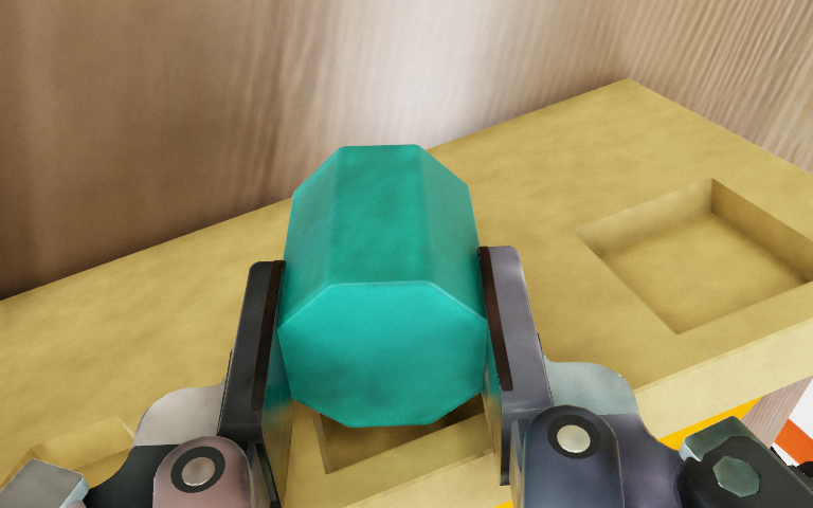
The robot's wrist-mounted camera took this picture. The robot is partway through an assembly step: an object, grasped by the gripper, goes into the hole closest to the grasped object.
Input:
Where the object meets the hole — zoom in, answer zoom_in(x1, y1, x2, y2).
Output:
zoom_in(140, 18, 630, 508)
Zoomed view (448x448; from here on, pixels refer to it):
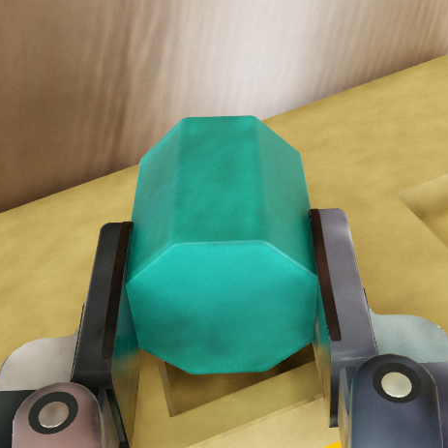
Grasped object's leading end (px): (226, 299)
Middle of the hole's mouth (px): (233, 315)
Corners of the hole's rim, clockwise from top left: (141, 289), (280, 236), (347, 347), (169, 418)
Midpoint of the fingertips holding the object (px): (222, 252)
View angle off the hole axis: 48°
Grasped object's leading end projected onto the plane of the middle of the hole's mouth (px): (231, 314)
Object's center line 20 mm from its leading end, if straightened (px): (203, 233)
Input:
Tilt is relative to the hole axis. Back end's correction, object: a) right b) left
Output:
b
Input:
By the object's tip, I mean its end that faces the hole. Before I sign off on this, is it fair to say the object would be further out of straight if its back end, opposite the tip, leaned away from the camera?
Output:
No
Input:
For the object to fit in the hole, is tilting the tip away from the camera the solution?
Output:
No
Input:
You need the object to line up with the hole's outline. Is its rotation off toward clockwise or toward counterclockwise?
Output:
It's off toward clockwise.
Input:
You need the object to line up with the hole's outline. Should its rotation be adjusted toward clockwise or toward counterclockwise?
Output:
It should be adjusted toward counterclockwise.
